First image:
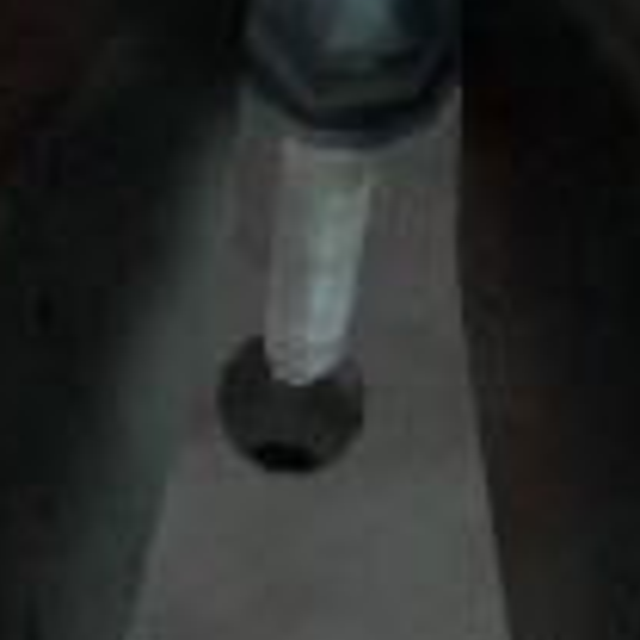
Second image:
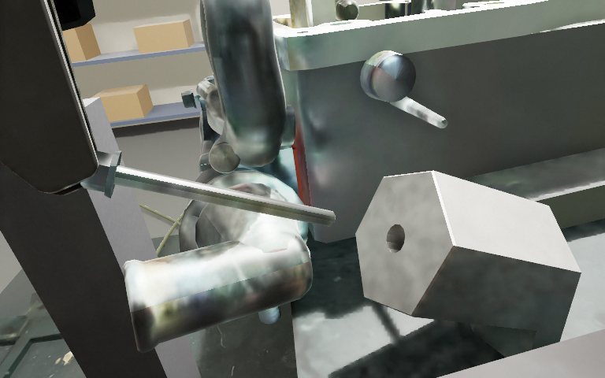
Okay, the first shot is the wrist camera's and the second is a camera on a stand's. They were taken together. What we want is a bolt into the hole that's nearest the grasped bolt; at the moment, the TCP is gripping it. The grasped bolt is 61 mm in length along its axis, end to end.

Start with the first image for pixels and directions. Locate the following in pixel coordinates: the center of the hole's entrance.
(291, 400)
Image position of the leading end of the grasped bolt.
(304, 342)
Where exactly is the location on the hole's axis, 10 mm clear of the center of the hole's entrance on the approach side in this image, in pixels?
(296, 360)
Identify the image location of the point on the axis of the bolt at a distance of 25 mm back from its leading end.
(320, 216)
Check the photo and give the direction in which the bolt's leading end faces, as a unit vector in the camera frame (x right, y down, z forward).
[-0.05, 0.23, 0.97]
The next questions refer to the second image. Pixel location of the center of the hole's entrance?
(395, 238)
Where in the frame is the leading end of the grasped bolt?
(332, 219)
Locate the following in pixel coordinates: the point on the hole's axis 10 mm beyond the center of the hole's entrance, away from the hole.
(366, 232)
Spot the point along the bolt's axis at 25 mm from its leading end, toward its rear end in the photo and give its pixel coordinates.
(244, 201)
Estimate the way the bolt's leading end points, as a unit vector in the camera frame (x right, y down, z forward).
[0.90, 0.21, 0.38]
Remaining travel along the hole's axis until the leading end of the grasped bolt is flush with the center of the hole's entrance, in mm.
21.5 mm
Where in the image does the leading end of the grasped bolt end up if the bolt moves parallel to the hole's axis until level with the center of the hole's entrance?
(395, 232)
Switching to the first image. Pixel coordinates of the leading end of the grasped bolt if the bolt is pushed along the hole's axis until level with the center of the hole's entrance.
(292, 429)
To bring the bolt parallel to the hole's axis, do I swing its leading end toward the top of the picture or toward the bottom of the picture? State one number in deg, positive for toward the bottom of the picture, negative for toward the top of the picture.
0
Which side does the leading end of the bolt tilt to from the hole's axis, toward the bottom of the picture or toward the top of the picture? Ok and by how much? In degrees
0 degrees
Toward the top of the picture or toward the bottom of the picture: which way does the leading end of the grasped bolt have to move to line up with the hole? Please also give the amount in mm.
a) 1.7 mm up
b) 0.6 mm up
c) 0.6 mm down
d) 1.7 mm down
a
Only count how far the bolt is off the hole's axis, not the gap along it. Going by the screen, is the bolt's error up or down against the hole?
The error is down on the screen.
